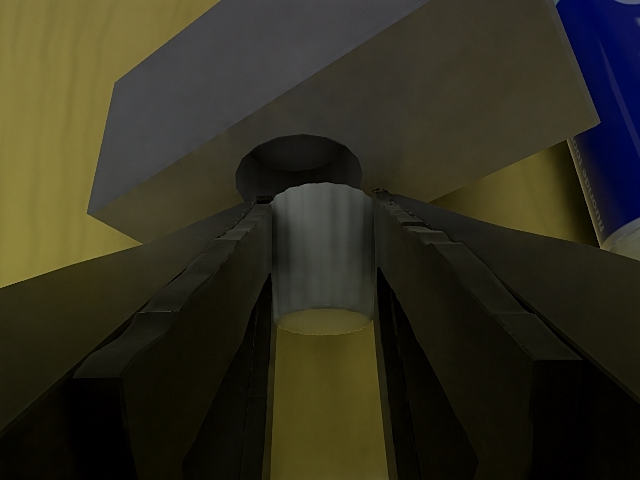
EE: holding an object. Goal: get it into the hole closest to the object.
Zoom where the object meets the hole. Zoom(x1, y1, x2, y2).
zoom(170, 50, 480, 360)
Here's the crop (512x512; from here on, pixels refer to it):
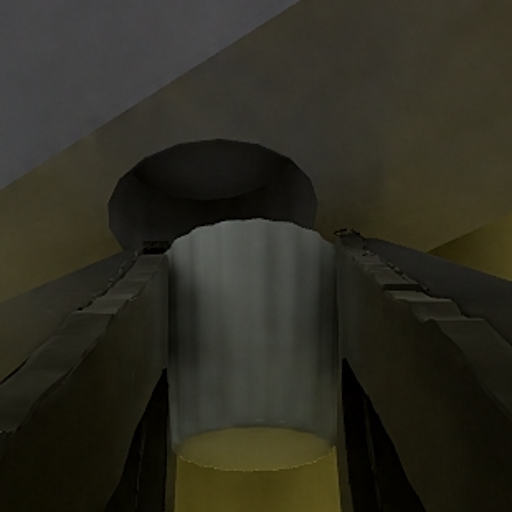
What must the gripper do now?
Tilt the object's tail end 4 deg right and 10 deg to the near side, pivoting on its leading end. Move the object 3 mm left and 2 mm to the near side. Then guide it straight in.
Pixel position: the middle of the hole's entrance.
[213, 215]
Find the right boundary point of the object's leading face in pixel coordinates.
[340, 259]
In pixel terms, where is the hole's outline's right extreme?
[318, 207]
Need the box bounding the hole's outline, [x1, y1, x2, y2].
[108, 139, 318, 279]
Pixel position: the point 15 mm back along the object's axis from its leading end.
[252, 406]
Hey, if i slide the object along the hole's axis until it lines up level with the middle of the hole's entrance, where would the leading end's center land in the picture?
[247, 227]
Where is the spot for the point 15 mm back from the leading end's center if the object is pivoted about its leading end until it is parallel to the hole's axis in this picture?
[263, 393]
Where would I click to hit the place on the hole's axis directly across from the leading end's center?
[215, 249]
